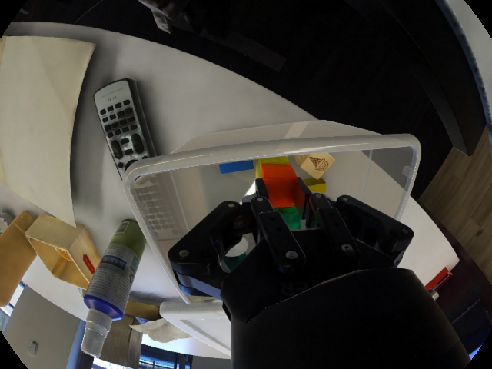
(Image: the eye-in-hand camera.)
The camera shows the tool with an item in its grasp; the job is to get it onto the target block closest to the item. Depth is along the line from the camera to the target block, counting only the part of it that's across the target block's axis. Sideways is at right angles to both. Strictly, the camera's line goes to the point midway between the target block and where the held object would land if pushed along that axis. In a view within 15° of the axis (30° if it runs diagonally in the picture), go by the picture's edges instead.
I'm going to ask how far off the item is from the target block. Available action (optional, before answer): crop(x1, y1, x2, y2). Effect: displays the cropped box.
crop(220, 120, 320, 220)
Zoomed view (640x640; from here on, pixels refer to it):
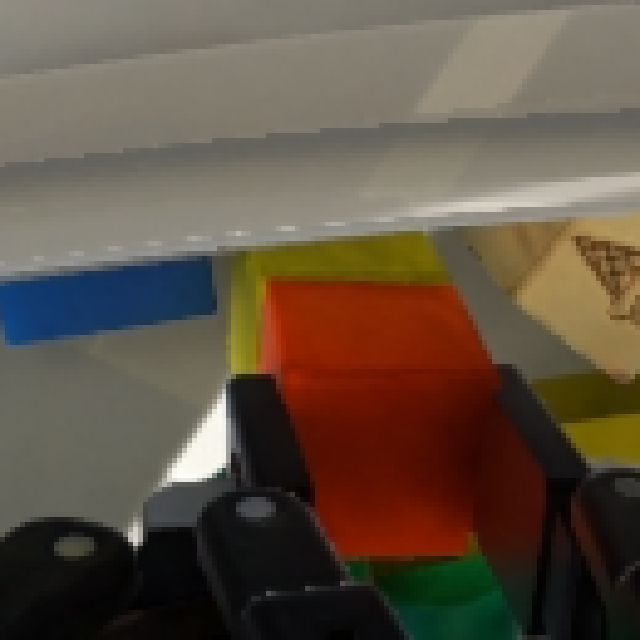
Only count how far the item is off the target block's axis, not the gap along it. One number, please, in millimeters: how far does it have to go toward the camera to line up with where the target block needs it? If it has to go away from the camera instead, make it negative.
-2.2 mm
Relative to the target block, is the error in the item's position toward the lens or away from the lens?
Toward the lens
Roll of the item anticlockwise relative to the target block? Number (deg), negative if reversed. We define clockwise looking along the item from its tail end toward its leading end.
-2
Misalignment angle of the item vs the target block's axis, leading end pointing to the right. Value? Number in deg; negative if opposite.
+1
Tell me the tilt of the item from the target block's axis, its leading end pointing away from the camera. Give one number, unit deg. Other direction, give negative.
0
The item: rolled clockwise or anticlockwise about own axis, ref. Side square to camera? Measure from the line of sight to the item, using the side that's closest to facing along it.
Clockwise
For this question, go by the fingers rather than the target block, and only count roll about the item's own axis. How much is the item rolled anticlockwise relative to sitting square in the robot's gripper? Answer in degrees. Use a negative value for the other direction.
-3
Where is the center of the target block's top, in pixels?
(351, 366)
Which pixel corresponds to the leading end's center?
(350, 368)
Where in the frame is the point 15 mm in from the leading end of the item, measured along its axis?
(369, 420)
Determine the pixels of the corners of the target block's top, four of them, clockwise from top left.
(256, 279), (456, 276), (436, 444), (249, 451)
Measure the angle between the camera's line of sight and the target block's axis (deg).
31
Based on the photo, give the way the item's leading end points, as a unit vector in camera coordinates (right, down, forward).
[-0.06, -0.52, 0.85]
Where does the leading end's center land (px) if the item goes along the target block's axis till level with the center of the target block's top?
(345, 355)
